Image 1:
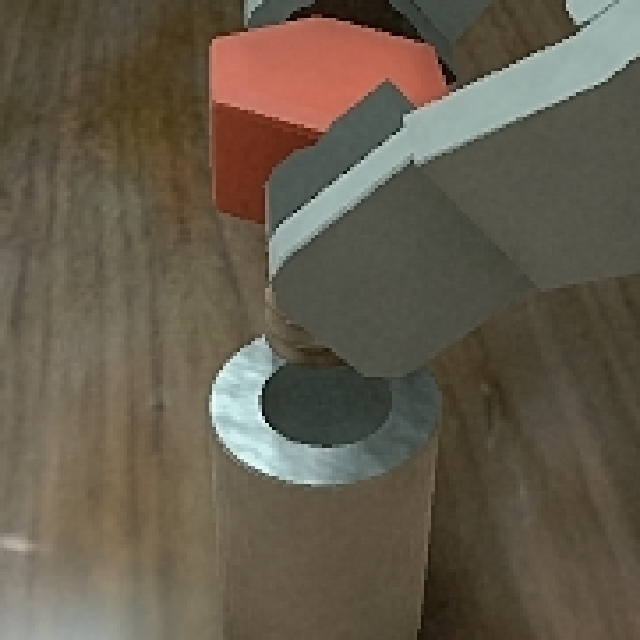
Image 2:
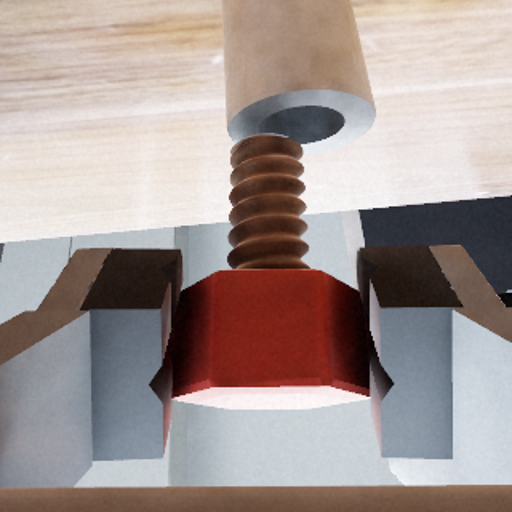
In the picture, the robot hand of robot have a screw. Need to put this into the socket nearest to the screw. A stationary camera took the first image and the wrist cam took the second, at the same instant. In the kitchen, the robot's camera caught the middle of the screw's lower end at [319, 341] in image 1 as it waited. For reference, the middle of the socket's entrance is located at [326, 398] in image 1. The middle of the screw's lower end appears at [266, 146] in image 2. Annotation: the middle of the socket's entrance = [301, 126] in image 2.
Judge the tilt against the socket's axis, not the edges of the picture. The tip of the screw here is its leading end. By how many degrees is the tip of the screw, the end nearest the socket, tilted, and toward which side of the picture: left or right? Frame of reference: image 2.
4° to the right
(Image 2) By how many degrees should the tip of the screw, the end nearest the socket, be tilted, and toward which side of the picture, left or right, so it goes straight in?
4° to the left
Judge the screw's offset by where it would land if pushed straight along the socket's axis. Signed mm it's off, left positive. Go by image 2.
6.3 mm
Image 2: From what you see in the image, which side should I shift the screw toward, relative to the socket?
The right
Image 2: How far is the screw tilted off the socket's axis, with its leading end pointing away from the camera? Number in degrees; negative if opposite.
2
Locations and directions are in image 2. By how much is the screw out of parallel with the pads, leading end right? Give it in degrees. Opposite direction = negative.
0
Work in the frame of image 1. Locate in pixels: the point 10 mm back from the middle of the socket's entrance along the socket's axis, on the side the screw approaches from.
[328, 332]
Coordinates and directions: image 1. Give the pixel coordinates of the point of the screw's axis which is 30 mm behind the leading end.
[328, 107]
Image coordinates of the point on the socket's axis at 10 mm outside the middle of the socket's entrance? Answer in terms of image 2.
[309, 184]
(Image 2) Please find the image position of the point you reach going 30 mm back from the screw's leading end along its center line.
[269, 361]
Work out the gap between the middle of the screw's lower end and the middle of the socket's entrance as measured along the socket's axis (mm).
3.0 mm
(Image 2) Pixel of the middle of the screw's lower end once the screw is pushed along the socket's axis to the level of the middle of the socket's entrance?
[265, 129]
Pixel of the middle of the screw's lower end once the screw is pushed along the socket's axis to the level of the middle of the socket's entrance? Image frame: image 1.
[319, 360]
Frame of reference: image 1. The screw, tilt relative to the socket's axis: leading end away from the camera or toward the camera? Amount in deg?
toward, 4°
